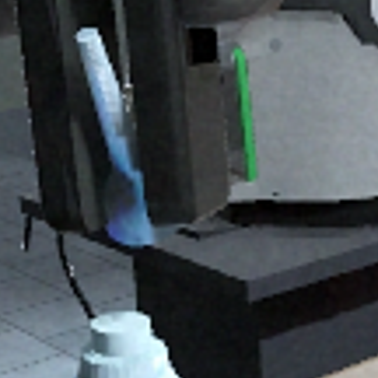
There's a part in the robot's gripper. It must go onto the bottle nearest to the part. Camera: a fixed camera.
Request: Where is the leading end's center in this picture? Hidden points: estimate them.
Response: (147,216)
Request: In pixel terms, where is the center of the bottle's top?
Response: (120,322)
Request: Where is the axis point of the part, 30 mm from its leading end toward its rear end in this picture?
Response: (91,44)
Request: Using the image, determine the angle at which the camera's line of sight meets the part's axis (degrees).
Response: 53°
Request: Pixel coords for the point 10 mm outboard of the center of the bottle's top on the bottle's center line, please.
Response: (115,259)
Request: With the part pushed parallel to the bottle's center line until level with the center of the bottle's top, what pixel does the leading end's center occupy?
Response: (154,310)
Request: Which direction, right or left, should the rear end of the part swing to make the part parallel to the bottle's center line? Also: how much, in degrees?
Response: right, 11°
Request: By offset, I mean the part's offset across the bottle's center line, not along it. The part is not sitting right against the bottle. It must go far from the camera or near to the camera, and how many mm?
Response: Near to the camera, by 4.2 mm.
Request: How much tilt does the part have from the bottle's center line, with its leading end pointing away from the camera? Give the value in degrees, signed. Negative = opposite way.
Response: +22
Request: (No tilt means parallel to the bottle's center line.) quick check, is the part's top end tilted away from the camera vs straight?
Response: no
